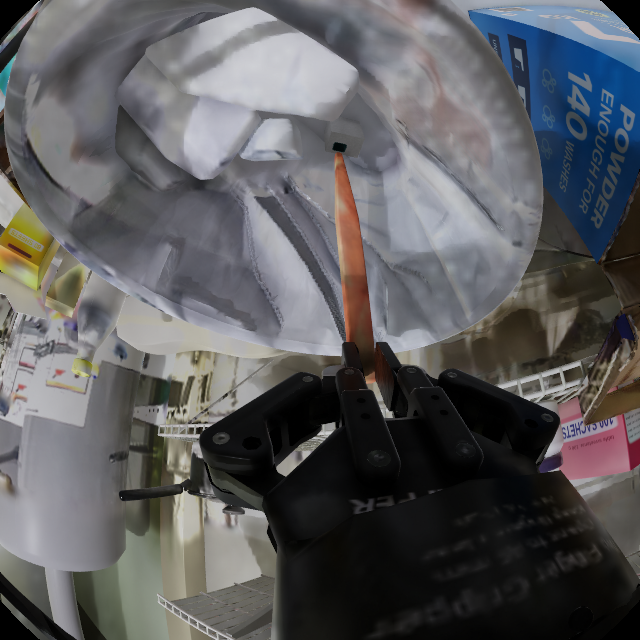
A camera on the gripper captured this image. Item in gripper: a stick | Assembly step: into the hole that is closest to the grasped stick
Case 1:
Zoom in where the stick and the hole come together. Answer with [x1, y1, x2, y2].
[300, 100, 400, 200]
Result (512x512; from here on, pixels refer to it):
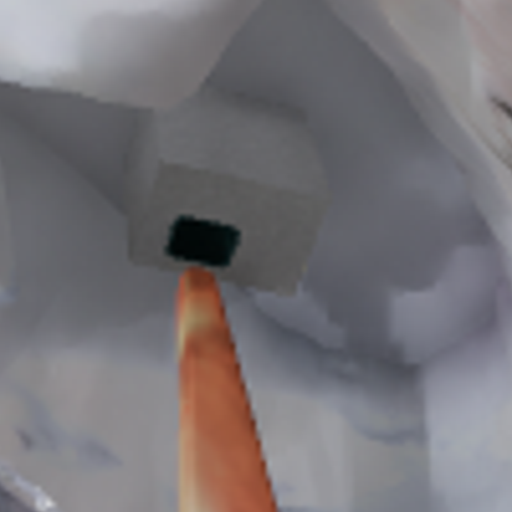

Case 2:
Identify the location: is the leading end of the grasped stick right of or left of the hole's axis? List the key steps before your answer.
Leading end at (195,278), hole at (202,242)
Gap along the axis ≈ 15.0 mm
Pushed straight in, it lands at (190,242)
Its miss has a component of 12.4 px left
Scale that way ≈ 5.22 px/mm
Offset = 12.4 / 5.22 = 2.4 mm
Final answer: Left

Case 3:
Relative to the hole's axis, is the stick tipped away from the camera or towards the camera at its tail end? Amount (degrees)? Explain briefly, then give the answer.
If it were straight, the stick would be seen about 29° from end-on
It's seen about 36° from end-on
Its tail end leans 36 - 29 = 7° away from the camera, so its leading end points towards the camera
Final answer: Away, 7°
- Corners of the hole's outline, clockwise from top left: (178,216), (238,229), (225,267), (166,254)
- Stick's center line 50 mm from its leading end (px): (219,454)
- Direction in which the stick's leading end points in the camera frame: [-0.04, -0.93, 0.37]
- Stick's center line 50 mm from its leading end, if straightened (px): (214,425)
